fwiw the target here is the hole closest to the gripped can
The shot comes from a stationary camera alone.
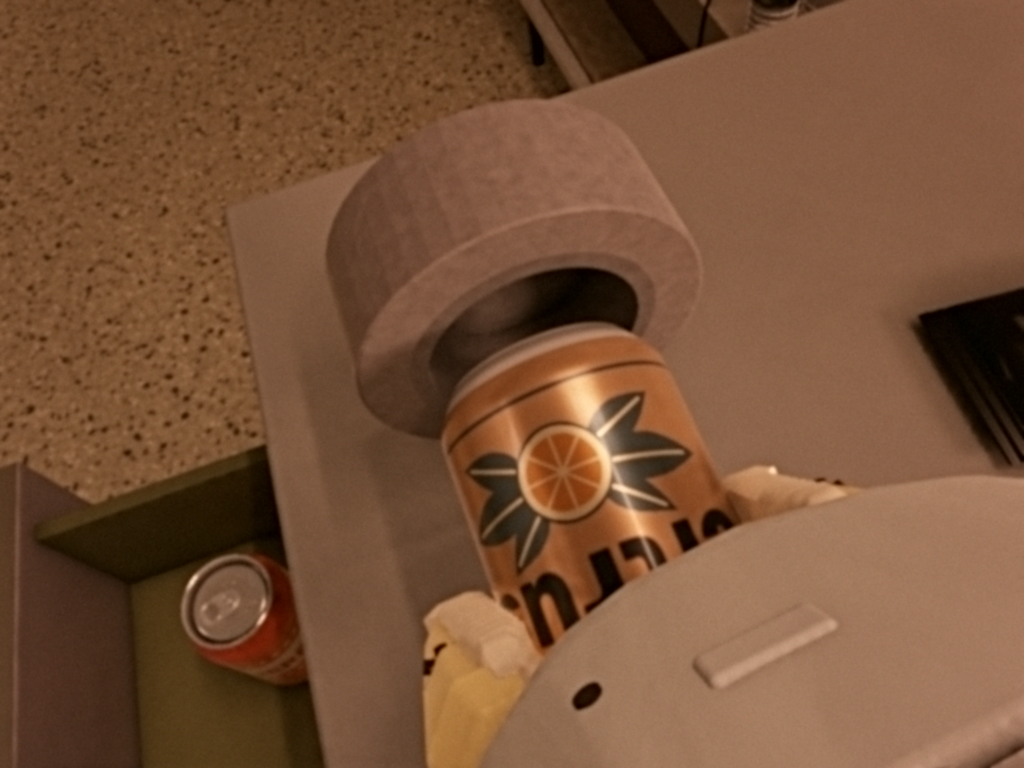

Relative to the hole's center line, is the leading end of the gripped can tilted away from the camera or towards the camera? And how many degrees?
10 degrees towards

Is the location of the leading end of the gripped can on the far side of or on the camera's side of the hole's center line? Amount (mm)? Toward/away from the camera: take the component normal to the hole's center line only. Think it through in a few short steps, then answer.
Leading end at (538, 371), hole at (535, 344)
Gap along the axis ≈ 12.6 mm
Pushed straight in, it lands at (523, 336)
Its miss has a component of 12.4 px towards the camera
Scale that way ≈ 1.83 px/mm
Offset = 12.4 / 1.83 = 6.8 mm
=> 6.8 mm to the camera's side

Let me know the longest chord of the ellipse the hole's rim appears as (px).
223

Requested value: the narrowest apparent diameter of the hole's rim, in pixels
119

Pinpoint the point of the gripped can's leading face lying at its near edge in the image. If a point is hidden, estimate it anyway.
(523, 337)

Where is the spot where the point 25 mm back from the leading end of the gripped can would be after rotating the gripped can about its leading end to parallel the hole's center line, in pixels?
(570, 446)
